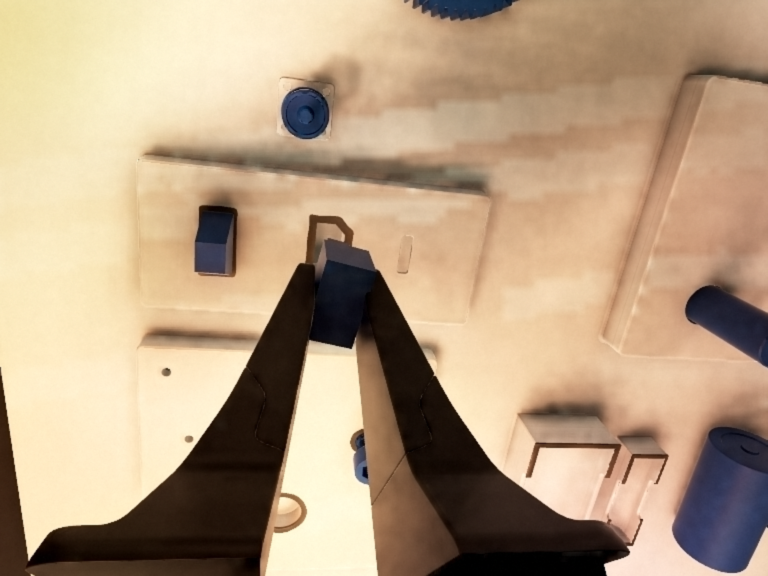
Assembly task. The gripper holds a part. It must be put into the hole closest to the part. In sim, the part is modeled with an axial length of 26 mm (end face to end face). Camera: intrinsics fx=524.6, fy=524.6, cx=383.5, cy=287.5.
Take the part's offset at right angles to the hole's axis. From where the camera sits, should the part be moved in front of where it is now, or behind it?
behind
